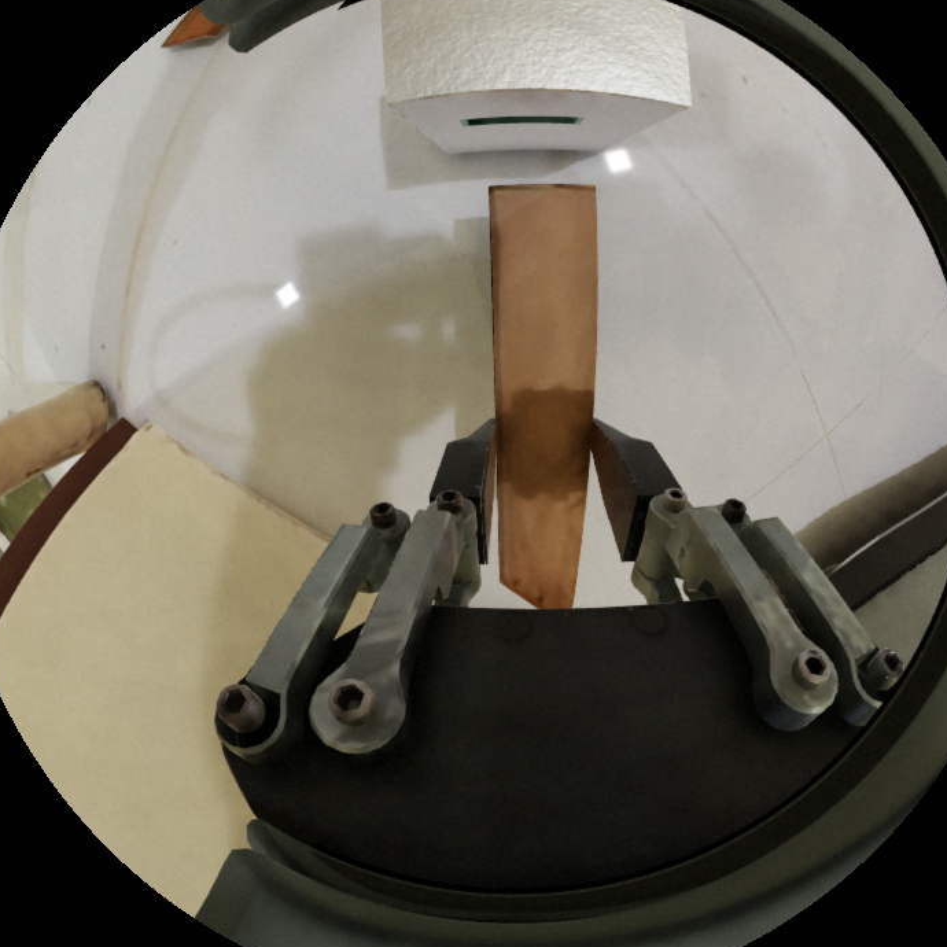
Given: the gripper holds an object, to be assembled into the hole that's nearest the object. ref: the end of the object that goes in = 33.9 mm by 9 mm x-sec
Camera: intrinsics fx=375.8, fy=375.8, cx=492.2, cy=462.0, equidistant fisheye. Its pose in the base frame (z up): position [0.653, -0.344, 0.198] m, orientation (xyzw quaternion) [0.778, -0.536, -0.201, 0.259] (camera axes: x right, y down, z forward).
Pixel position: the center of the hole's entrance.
(521, 119)
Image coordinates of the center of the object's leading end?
(541, 185)
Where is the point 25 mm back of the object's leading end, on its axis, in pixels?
(544, 256)
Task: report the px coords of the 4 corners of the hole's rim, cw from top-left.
(465, 119), (578, 117), (573, 123), (468, 125)
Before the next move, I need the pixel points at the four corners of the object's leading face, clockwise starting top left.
(488, 182), (595, 184), (589, 192), (489, 189)
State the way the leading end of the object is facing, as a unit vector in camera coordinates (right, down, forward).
[-0.03, -0.91, -0.41]
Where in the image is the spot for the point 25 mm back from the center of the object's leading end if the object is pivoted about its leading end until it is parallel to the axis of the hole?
(543, 256)
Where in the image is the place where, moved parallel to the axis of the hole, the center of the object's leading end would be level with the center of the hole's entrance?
(538, 119)
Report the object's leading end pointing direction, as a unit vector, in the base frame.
[0.90, 0.37, -0.24]
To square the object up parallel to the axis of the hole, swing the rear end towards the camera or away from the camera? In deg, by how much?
14° away
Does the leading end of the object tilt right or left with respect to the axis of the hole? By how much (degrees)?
0°
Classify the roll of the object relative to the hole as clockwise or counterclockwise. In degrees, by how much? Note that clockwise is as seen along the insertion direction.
2° clockwise
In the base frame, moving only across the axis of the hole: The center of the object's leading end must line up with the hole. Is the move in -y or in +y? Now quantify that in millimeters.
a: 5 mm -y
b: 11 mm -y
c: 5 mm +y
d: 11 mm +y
c
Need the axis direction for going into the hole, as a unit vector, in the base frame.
[0.92, 0.40, 0.00]
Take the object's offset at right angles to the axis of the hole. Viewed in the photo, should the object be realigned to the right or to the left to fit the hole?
Left
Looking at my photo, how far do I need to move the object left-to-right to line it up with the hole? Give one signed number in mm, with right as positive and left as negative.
-5 mm
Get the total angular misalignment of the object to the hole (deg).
14
